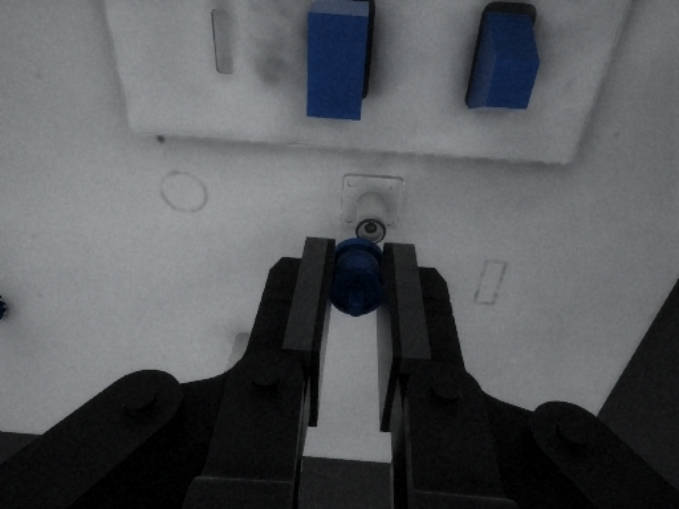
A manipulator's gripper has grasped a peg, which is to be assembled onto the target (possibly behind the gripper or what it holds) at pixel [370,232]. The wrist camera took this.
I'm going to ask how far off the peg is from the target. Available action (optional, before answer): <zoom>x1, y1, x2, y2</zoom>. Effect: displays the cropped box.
<zoom>260, 200, 420, 360</zoom>
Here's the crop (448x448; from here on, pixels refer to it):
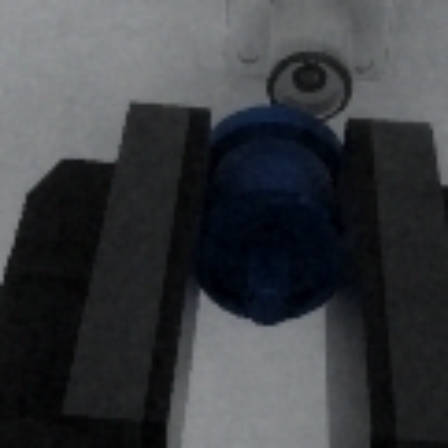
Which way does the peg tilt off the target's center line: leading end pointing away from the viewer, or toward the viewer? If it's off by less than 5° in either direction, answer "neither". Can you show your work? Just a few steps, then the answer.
Leading end at (271, 171)
20 mm back along its center line: (267, 294)
If it were straight, that would be at (265, 321)
The difference has a component of 24.7 px toward the viewer
At about 9.23 px/mm, that's 24.7 / 9.23 = 2.7 mm
Its tail end leans asin(2.7 / 20) = 8° that way, so its leading end points away from the viewer
=> away
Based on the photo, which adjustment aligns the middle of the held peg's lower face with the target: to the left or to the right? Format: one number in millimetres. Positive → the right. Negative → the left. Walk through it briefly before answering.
Leading end at (271, 171), target at (309, 90)
Gap along the axis ≈ 11.0 mm
Pushed straight on, it lands at (274, 103)
Its miss has a component of 34.6 px to the left
Scale that way ≈ 10.2 px/mm
Offset = 34.6 / 10.2 = 3.4 mm
=> 3.4
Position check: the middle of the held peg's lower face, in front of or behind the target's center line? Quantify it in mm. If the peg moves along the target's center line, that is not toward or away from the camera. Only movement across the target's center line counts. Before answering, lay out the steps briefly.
Leading end at (271, 171), target at (309, 90)
Gap along the axis ≈ 11.0 mm
Pushed straight on, it lands at (274, 103)
Its miss has a component of 13.9 px away from the viewer
Scale that way ≈ 8.45 px/mm
Offset = 13.9 / 8.45 = 1.6 mm
=> behind, 1.6 mm
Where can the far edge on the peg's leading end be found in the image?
(270, 237)
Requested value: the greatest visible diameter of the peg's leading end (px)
156 px
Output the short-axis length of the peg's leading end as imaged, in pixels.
134 px
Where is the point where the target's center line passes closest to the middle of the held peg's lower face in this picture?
(309, 157)
